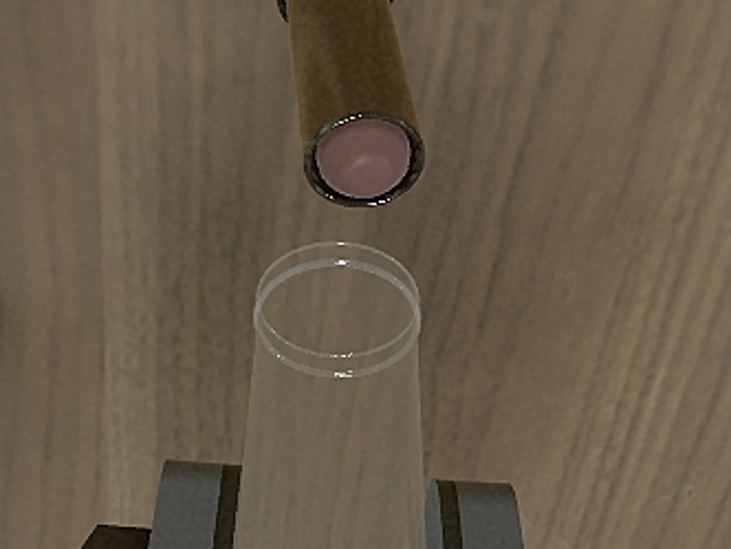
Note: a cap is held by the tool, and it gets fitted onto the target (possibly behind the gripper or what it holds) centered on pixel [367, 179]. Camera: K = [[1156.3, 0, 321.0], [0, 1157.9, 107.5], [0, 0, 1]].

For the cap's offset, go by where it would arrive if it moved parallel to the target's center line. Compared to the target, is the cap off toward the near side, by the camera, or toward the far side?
Toward the far side, 3 mm.

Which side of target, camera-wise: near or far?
Far.

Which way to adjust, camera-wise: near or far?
Near.

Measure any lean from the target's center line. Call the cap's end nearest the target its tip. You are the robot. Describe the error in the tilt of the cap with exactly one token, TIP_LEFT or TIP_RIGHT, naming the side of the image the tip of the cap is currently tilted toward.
TIP_RIGHT

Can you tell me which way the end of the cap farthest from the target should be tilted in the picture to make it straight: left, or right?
Right

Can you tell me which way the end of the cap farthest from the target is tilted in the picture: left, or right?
Left

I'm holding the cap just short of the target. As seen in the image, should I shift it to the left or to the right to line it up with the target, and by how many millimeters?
To the right, 5 mm

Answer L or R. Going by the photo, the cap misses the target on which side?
L
